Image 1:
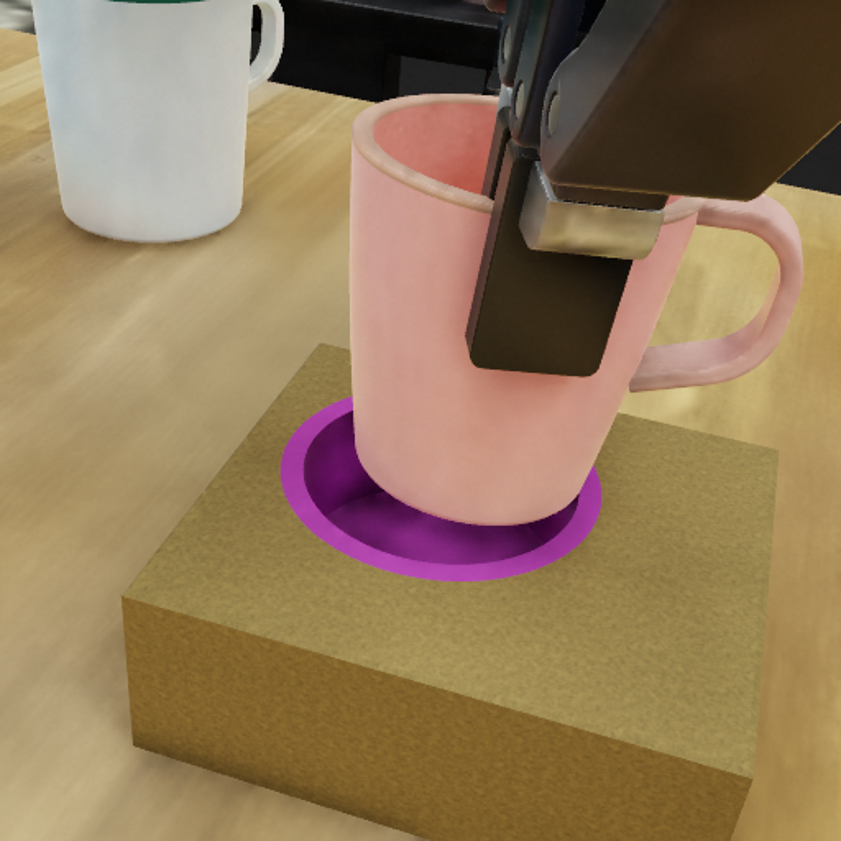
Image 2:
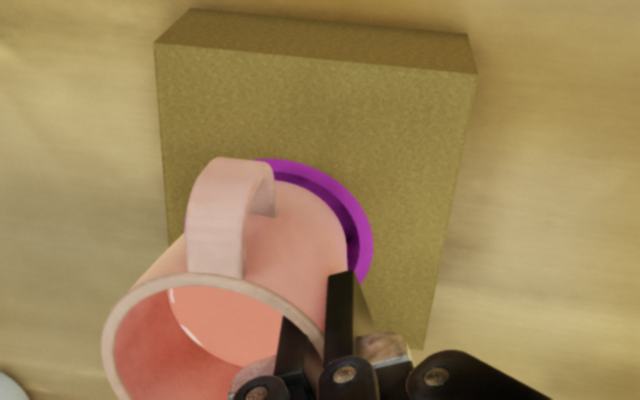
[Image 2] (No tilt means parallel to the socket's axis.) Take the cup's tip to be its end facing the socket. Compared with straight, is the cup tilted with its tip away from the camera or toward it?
It's tilted with its tip away from the camera.

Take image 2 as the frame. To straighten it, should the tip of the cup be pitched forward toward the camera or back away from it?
The tip should be pitched forward toward the camera.

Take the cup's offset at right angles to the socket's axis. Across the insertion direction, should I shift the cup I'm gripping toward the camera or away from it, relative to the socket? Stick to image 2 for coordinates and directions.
I should shift it away from the camera.

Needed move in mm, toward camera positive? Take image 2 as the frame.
-5.6 mm

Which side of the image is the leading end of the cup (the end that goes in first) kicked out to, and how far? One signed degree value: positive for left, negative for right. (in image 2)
-4.0°

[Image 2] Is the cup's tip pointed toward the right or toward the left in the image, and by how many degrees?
Toward the right, 4.0°

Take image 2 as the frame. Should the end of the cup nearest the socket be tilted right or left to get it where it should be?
left
